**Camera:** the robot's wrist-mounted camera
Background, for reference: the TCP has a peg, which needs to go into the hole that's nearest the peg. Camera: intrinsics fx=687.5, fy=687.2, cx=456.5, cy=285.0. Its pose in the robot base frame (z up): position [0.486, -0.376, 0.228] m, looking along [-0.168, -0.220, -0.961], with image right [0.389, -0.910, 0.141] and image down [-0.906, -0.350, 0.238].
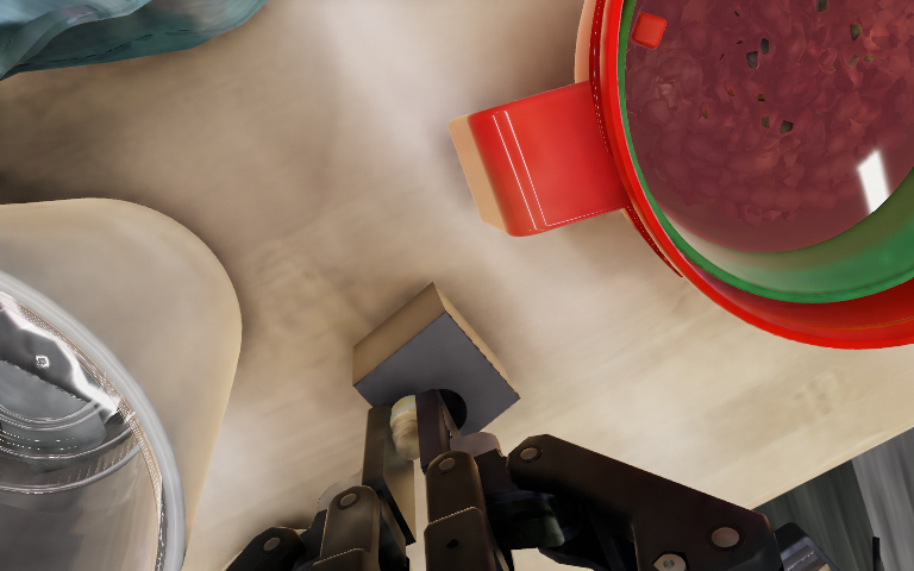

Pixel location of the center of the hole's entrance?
(441, 413)
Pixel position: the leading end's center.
(413, 415)
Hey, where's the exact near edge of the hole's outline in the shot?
(435, 389)
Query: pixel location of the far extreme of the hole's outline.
(446, 437)
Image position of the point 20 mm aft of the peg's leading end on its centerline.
(411, 445)
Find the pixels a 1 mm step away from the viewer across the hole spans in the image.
3.0
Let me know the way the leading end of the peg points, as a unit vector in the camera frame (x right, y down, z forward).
[-0.03, -0.22, 0.97]
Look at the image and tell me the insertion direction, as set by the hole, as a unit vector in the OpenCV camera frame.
[-0.14, -0.24, 0.96]
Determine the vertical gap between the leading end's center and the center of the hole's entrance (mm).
1.6 mm
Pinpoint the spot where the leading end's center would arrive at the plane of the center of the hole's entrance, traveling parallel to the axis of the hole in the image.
(413, 412)
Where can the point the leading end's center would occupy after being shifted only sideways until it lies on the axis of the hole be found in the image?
(441, 415)
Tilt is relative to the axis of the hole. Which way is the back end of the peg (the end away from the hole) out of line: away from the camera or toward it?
Toward it
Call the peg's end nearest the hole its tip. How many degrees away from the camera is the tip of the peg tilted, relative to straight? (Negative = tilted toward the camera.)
2.3°
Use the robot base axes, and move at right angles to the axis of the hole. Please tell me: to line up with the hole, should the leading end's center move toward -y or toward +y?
-y
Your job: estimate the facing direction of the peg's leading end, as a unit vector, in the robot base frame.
[0.03, -0.11, -0.99]
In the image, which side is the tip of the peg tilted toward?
Right
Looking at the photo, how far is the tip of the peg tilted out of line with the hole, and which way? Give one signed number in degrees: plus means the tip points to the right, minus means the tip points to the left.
5.9°
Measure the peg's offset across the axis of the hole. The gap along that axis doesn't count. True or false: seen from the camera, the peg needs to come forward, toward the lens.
False
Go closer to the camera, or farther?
Farther.
